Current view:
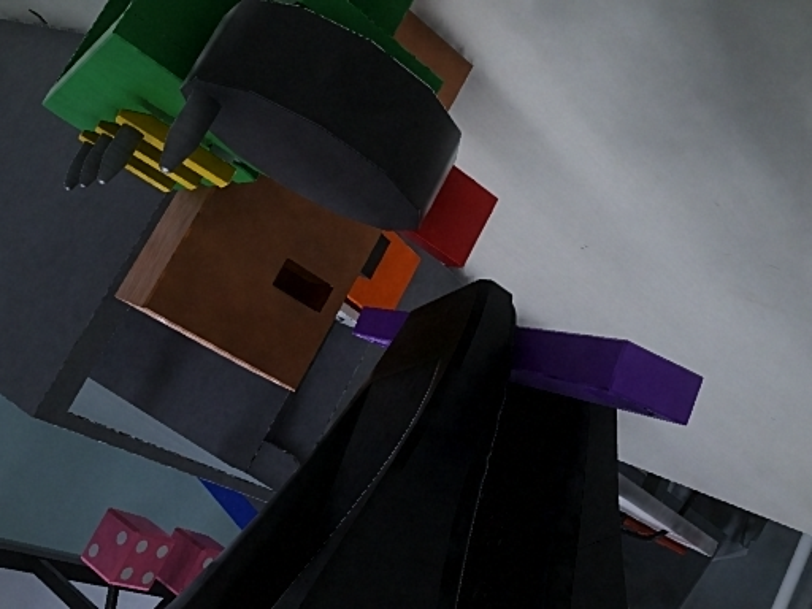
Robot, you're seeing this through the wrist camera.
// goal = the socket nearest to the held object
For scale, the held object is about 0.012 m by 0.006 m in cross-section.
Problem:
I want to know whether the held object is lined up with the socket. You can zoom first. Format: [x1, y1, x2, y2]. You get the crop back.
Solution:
[250, 210, 470, 430]
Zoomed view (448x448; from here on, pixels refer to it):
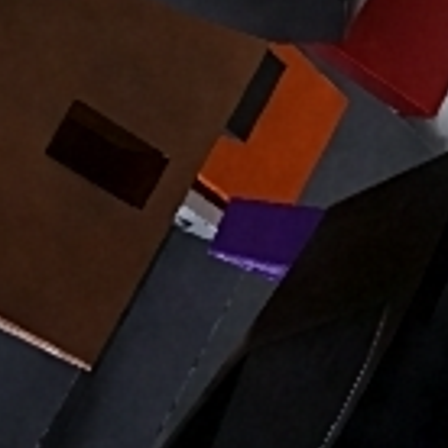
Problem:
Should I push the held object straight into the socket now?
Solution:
No. Tilt the held object's tail end 7 degrees further from the camera, pivoting on its leading end. Turn it 7 degrees clockwise, as seen from its tail end. Move the held object 5 mm toward the top of the picture and 12 mm nearer to the camera. Then guide it straight in.
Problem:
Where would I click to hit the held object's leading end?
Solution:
[270, 246]
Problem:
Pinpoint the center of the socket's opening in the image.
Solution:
[108, 155]
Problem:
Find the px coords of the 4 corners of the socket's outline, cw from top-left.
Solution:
[75, 97], [171, 158], [141, 212], [43, 153]
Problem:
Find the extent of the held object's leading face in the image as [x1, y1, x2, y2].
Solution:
[206, 195, 332, 295]
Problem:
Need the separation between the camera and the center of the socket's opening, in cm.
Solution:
18.3 cm
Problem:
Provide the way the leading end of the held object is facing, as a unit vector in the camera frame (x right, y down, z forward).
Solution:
[-0.39, -0.04, 0.92]
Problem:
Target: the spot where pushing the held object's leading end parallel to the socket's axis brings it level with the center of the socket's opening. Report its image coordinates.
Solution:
[200, 228]
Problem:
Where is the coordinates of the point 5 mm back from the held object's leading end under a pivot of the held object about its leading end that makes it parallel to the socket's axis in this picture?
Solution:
[294, 252]
